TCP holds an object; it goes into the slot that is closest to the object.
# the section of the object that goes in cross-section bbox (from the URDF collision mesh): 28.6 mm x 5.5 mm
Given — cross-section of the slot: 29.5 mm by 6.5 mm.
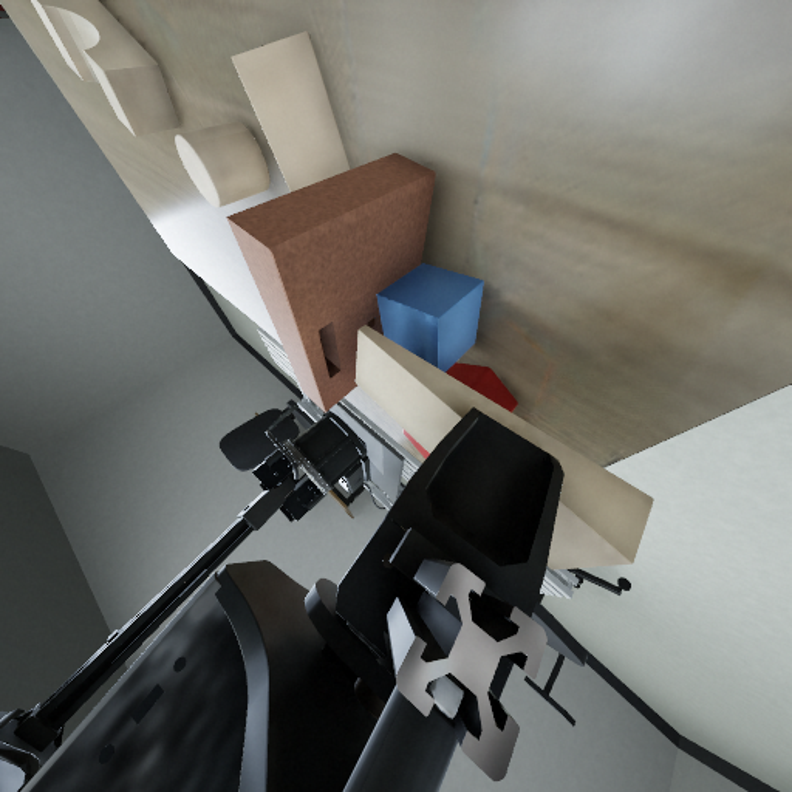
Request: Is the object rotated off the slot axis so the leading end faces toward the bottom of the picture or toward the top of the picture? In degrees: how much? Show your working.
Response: Leading end at x=359, y=356
50 mm back along its center line: x=472, y=443
If it were straight, that would be at x=470, y=445
The difference has a component of 2.6 px toward the top of the picture
At about 3.14 px/mm, that's 2.6 / 3.14 = 0.8 mm
Its rear end leans asin(0.8 / 50) = 1° that way, so its leading end points toward the bottom of the picture
So: 1° down

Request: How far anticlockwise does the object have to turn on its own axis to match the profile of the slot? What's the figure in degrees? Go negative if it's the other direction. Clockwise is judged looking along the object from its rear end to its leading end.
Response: 7

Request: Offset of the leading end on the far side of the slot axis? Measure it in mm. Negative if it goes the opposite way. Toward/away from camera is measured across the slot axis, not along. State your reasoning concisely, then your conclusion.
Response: Leading end at x=359, y=356, slot at x=331, y=353
Gap along the axis ≈ 11.3 mm
Pushed straight in, it lands at x=338, y=339
Its miss has a component of 2.9 px nearer to the camera
Scale that way ≈ 1.45 px/mm
Offset = 2.9 / 1.45 = 2.0 mm
So: -2.0

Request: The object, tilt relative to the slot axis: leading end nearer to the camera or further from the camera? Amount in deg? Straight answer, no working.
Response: 1° nearer

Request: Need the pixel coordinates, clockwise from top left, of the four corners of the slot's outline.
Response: x=318, y=330, x=332, y=321, x=341, y=370, x=329, y=379

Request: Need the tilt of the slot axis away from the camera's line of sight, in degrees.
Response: 58

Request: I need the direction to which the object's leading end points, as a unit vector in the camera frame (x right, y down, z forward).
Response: [-0.76, -0.60, 0.27]

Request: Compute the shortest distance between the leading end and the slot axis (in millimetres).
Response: 6.2
